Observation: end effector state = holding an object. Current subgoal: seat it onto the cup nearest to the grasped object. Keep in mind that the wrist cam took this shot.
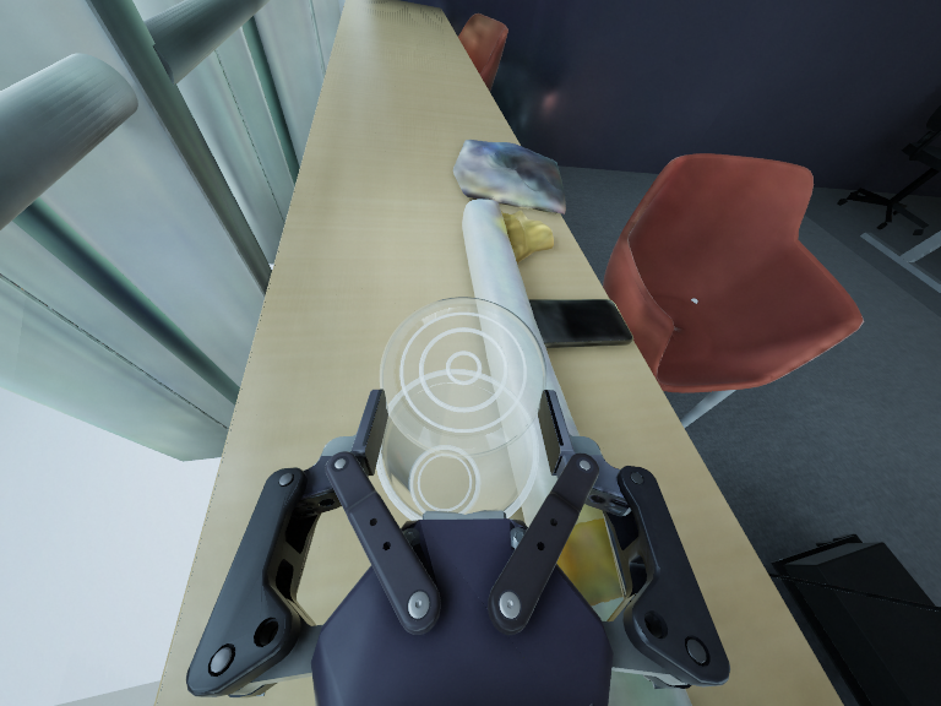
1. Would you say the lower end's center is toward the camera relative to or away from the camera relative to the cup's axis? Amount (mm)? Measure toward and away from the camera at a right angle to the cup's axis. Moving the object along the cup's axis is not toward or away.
34 mm away
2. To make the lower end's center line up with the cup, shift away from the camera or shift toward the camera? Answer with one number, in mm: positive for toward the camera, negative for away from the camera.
+34
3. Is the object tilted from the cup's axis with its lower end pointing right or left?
right
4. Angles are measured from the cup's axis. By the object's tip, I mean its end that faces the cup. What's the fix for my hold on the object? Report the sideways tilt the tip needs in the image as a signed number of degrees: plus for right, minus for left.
-3°
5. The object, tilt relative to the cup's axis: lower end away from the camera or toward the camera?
away
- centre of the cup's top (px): (460, 438)
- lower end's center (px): (463, 372)
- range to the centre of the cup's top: 17.6 cm
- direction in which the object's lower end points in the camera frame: [-0.03, 0.37, 0.93]
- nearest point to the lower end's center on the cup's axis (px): (463, 429)
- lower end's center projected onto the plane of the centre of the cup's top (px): (460, 384)
